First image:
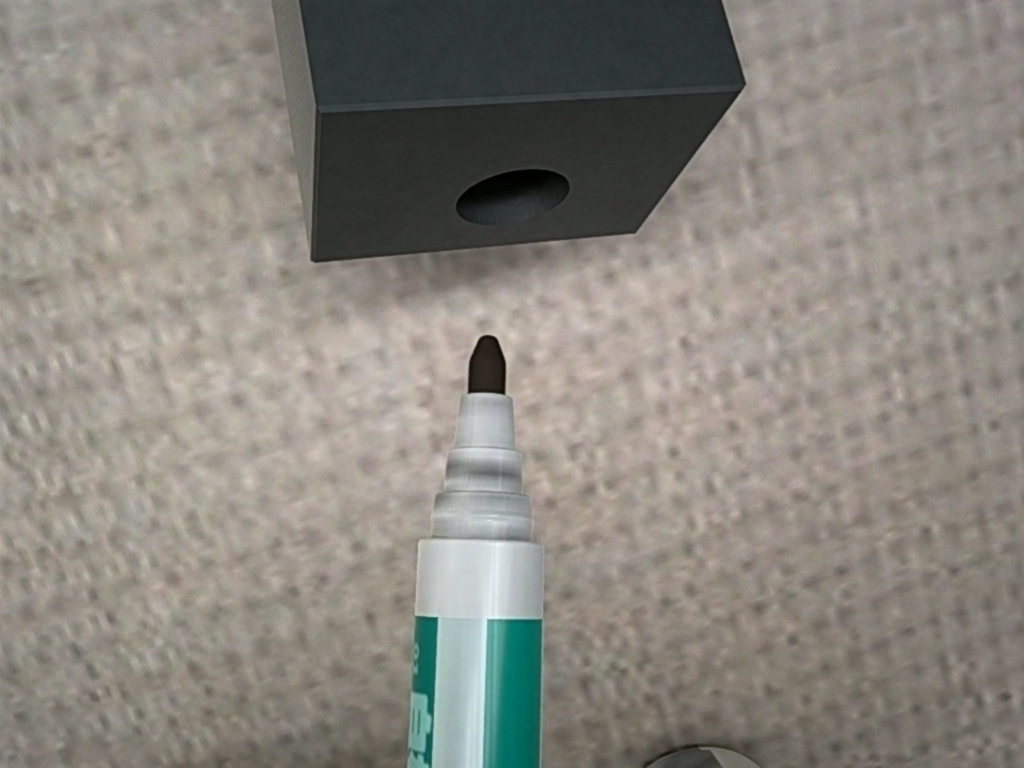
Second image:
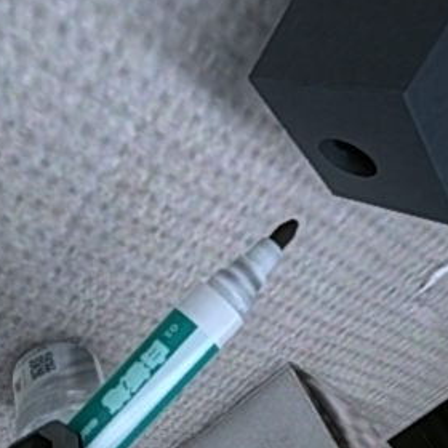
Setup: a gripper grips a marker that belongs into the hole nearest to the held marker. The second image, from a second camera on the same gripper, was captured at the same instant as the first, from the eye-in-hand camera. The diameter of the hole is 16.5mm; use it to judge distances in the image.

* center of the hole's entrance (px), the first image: (513,198)
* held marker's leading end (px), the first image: (488,336)
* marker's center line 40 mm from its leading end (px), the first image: (477,652)
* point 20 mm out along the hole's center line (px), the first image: (541,330)
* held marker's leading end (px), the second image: (296,221)
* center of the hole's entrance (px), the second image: (347,158)
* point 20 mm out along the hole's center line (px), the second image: (302,229)
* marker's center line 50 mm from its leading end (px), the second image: (158,369)
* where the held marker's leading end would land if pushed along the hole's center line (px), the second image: (345,140)
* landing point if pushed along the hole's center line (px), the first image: (459,191)

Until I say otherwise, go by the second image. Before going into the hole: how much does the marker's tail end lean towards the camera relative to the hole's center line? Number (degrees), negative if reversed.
6

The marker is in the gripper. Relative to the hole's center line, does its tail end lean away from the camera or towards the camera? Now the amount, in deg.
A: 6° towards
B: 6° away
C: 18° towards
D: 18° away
A

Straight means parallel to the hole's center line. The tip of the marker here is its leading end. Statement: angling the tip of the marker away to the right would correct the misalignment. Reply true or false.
false

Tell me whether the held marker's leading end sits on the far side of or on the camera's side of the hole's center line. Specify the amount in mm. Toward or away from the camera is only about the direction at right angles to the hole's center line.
camera's side, 8.5 mm

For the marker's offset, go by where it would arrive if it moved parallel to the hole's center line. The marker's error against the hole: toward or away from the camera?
Toward

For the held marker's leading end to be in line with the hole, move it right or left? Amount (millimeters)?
right, 2.6 mm

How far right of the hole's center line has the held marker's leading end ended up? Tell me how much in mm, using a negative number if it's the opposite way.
-2.6
